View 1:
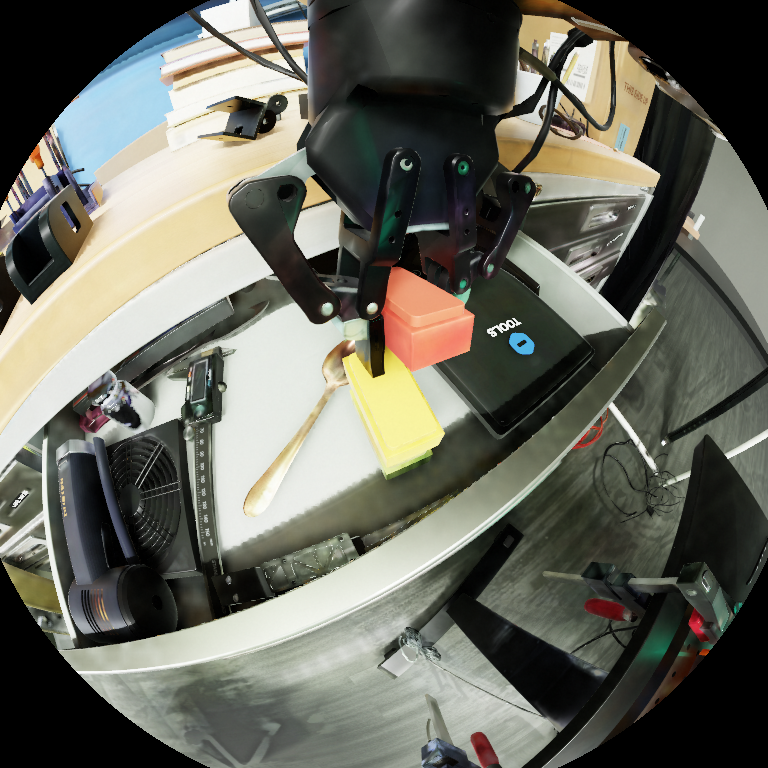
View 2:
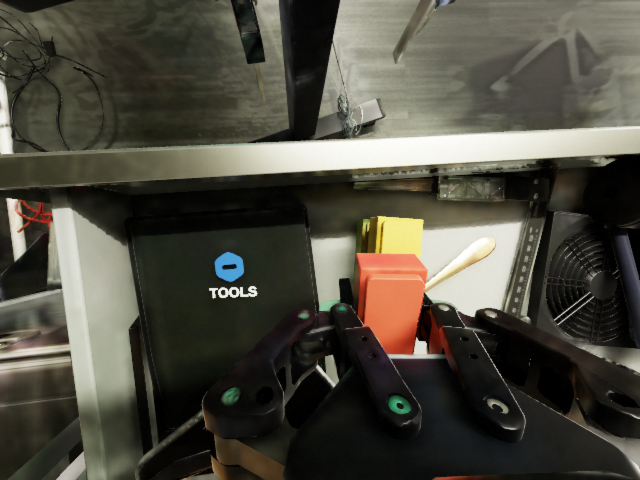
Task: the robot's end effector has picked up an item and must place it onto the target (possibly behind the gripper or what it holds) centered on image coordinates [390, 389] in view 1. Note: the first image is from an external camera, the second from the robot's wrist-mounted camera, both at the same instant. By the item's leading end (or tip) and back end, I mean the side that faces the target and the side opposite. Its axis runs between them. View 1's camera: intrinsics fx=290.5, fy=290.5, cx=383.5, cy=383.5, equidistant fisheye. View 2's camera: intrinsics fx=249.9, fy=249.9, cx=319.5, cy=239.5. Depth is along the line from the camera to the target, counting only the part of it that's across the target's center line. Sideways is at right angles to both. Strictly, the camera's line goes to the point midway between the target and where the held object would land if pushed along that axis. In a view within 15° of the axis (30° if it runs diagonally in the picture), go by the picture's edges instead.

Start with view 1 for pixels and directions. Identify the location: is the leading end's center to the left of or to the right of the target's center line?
right
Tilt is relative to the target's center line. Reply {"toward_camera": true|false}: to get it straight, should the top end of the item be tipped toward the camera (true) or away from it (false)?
{"toward_camera": true}
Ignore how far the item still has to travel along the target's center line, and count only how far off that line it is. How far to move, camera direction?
26.2 mm toward the camera.
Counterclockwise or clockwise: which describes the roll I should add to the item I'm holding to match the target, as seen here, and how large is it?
Clockwise, 4.3°.
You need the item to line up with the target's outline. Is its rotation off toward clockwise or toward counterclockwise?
It's off toward counterclockwise.
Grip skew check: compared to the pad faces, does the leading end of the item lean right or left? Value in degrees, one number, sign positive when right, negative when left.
-0.6
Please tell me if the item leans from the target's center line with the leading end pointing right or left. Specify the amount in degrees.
right, 3.9°
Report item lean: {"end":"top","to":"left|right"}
{"end":"top","to":"left"}
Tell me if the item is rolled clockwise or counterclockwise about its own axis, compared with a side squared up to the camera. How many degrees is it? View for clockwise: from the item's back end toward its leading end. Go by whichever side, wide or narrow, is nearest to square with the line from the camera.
counterclockwise, 30.5°
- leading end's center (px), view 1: (405, 329)
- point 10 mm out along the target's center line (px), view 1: (390, 379)
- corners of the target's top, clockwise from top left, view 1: (346, 355), (391, 339), (440, 428), (389, 450)
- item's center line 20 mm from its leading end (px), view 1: (405, 293)
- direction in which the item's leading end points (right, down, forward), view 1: [0.05, 0.75, 0.66]
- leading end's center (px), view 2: (380, 302)
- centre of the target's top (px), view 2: (400, 265)
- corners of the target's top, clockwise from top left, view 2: (383, 219), (423, 222), (416, 310), (376, 308)
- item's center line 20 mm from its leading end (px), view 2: (388, 325)
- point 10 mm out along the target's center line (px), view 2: (406, 268)
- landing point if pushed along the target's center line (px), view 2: (372, 295)
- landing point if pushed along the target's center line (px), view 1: (404, 348)
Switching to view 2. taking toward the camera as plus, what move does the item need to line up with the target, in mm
-6.7 mm
